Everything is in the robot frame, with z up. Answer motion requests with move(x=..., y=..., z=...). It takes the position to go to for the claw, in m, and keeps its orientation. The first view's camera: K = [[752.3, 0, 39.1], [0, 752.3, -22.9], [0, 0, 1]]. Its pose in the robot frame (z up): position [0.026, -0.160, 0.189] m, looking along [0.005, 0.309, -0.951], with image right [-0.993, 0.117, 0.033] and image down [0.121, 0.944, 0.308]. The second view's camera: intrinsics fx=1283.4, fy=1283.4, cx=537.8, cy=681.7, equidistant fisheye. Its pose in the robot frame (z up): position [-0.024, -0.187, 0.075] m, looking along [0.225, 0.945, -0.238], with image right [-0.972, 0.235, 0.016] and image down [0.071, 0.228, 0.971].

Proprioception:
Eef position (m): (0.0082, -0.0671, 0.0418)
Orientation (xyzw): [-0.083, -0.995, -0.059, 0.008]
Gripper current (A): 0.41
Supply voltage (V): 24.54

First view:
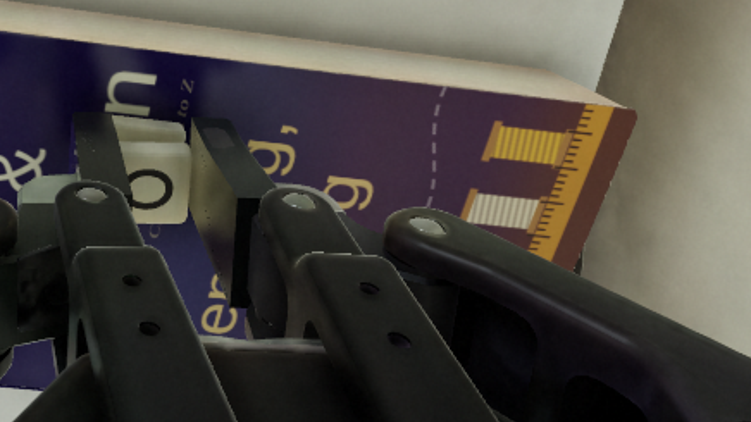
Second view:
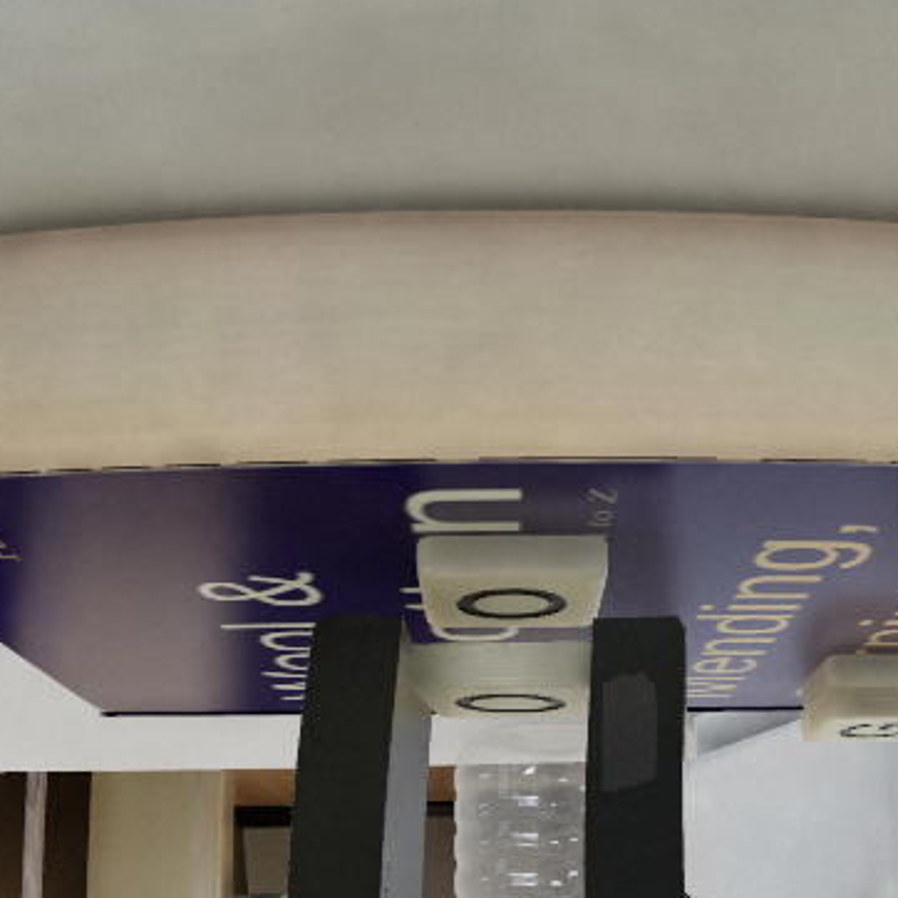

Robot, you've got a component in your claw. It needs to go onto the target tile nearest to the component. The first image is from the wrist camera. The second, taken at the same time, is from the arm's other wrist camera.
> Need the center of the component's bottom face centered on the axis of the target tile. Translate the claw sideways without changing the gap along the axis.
move(x=0.0081, y=-0.0669, z=0.0418)
